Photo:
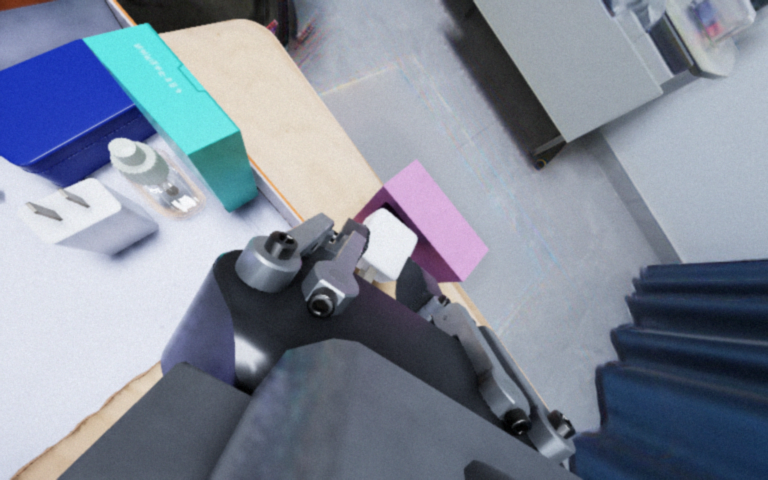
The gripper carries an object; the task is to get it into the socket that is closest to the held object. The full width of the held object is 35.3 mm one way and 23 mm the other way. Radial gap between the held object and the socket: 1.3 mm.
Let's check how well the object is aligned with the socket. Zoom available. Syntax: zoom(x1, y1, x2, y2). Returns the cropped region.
zoom(300, 150, 460, 310)
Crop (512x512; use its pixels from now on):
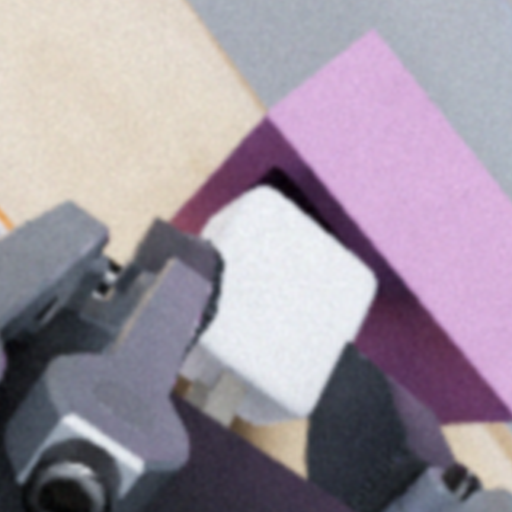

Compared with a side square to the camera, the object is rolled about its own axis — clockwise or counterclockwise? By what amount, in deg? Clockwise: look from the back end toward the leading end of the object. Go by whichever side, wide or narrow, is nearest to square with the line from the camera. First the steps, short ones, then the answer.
Across its leading end, its midline runs from (245, 195) to (351, 283)
Square to the camera, that would run from (236, 205) to (362, 275)
So it's rolled about 20° clockwise
=> Clockwise, 20 degrees

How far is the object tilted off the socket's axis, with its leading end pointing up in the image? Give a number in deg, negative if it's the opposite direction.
+16

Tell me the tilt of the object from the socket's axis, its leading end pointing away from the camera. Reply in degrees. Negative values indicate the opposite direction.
+6

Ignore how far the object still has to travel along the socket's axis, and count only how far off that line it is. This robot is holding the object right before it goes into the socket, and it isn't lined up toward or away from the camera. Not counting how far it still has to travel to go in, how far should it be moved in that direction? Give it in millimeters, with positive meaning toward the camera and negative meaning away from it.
-10.8 mm

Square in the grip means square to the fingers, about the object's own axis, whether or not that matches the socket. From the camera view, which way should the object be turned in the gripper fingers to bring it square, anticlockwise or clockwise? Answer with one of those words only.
anticlockwise

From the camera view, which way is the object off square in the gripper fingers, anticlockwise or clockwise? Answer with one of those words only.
clockwise

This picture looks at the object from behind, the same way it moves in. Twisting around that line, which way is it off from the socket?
Clockwise.

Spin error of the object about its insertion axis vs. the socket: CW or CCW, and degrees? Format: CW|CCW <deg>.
CW 5
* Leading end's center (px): (299, 240)
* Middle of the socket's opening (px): (308, 242)
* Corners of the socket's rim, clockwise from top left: (238, 196), (277, 161), (386, 293), (335, 312)
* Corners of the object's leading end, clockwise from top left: (222, 211), (270, 177), (381, 272), (324, 294)
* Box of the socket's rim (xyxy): [238, 161, 386, 312]
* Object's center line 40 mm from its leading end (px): (215, 392)
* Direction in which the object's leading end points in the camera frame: [0.43, -0.77, 0.47]
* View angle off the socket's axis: 62 degrees
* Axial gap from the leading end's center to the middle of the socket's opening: 7.0 mm
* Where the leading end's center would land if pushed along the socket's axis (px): (320, 221)
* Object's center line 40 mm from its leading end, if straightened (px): (167, 360)
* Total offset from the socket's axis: 10.9 mm
